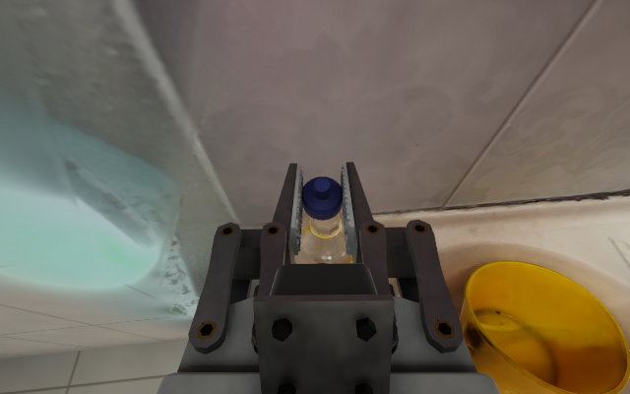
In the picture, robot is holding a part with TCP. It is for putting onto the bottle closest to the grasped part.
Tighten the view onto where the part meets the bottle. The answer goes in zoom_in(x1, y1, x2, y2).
zoom_in(280, 150, 380, 250)
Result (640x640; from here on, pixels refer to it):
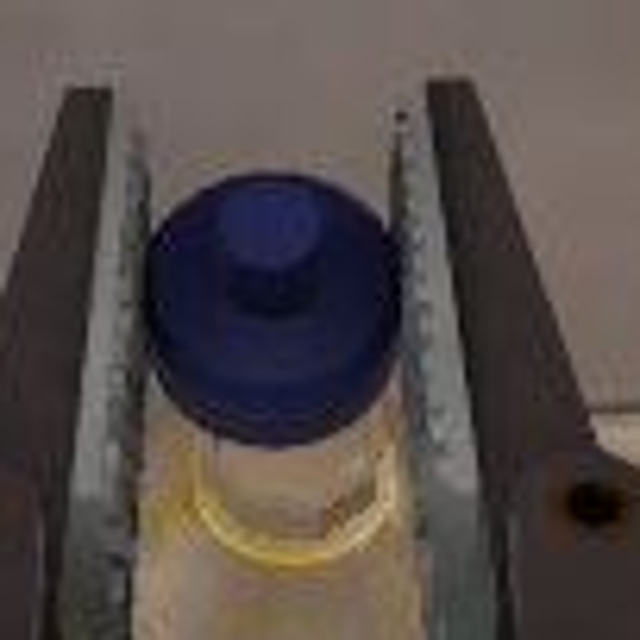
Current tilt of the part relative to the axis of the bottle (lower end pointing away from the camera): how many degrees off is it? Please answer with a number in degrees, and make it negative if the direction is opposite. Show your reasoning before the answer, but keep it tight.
If it were straight, the part would be seen about 32° from end-on
It's seen about 26° from end-on
Its top leans 32 - 26 = 6° nearer to the camera, so its lower end points further from the camera
Answer: +6
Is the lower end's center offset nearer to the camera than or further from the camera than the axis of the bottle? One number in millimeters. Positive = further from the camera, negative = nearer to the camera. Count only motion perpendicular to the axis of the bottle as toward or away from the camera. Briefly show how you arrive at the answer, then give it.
Lower end at [273, 331], bottle at [293, 430]
Gap along the axis ≈ 14.8 mm
Pushed straight on, it lands at [273, 405]
Its miss has a component of 24.4 px further from the camera
Scale that way ≈ 8.37 px/mm
Offset = 24.4 / 8.37 = 2.9 mm
Answer: +2.9
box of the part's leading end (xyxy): [146, 220, 400, 449]
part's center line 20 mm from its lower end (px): [270, 233]
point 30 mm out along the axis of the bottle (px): [297, 271]
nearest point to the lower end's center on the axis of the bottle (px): [295, 357]
